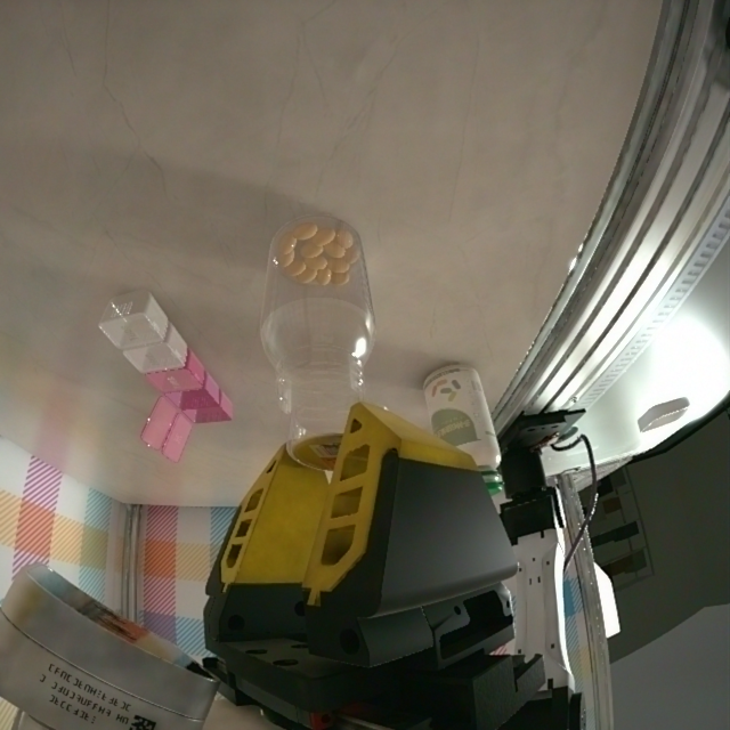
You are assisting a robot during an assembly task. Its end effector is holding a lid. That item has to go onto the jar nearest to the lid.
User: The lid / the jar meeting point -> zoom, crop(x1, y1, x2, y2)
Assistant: crop(220, 330, 420, 530)
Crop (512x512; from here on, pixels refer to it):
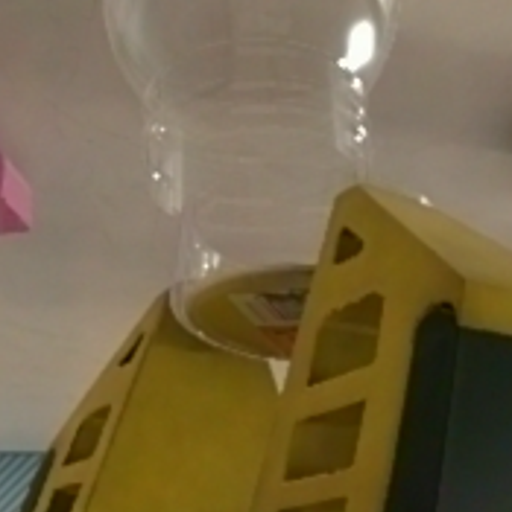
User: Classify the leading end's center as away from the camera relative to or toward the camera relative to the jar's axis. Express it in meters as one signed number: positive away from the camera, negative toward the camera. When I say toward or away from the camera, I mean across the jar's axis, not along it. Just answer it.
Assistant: 0.003
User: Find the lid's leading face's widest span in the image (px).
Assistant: 261 px
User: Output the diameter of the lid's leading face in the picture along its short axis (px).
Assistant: 122 px
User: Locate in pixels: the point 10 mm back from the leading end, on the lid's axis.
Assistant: (307, 290)
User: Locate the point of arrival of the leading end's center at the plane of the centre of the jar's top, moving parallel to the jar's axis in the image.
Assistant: (309, 193)
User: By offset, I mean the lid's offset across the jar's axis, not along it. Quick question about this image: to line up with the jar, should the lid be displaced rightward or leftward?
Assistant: It should be displaced leftward.
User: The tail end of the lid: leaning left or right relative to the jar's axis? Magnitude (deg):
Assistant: Left, 7.3 deg
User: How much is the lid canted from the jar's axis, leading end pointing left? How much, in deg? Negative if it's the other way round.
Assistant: -7.3
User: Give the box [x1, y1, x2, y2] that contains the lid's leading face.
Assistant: [182, 160, 442, 282]
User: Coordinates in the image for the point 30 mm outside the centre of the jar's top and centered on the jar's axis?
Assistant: (266, 380)
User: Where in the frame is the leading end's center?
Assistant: (312, 228)
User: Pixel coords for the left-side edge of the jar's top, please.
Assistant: (145, 190)
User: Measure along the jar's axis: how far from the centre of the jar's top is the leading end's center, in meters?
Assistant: 0.006 m
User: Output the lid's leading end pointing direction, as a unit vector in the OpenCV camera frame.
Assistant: [0.03, -0.80, 0.59]
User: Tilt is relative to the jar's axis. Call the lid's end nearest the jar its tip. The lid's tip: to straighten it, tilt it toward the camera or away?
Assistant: Toward, by 2.2°.
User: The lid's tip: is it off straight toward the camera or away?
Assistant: Away, by 2.2°.
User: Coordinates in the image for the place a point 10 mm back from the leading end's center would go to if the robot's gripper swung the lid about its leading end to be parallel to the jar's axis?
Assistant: (316, 291)
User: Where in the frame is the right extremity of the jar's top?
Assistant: (369, 179)
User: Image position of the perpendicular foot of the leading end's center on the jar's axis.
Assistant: (258, 222)
